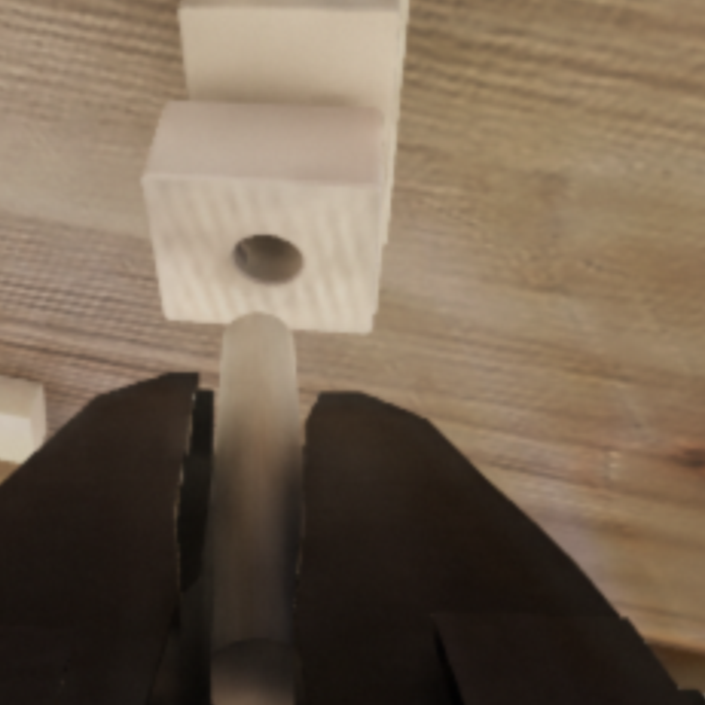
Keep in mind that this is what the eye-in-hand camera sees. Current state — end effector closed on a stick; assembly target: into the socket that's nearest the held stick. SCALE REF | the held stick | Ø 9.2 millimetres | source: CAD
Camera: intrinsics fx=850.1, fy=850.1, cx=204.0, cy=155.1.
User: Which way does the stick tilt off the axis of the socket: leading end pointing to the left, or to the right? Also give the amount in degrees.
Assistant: left, 4.4°
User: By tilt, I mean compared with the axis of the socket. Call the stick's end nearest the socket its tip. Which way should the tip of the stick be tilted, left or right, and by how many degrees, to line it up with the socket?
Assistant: Right, 4.4 degrees
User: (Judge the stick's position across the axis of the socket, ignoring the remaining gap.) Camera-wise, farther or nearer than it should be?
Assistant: Farther
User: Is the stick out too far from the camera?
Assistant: Yes
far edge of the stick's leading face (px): [254, 371]
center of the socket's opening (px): [267, 262]
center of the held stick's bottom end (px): [257, 341]
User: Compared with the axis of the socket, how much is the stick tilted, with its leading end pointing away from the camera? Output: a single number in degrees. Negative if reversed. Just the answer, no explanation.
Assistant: 20.9
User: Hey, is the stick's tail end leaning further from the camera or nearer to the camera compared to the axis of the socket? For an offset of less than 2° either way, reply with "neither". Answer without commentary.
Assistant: nearer
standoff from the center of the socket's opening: 9.8 mm
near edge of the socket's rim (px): [270, 237]
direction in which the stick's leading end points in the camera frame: [0.06, -0.35, 0.94]
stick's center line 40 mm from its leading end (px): [259, 600]
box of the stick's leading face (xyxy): [222, 310, 293, 371]
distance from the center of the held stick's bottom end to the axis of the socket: 4.5 mm
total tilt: 21.3°
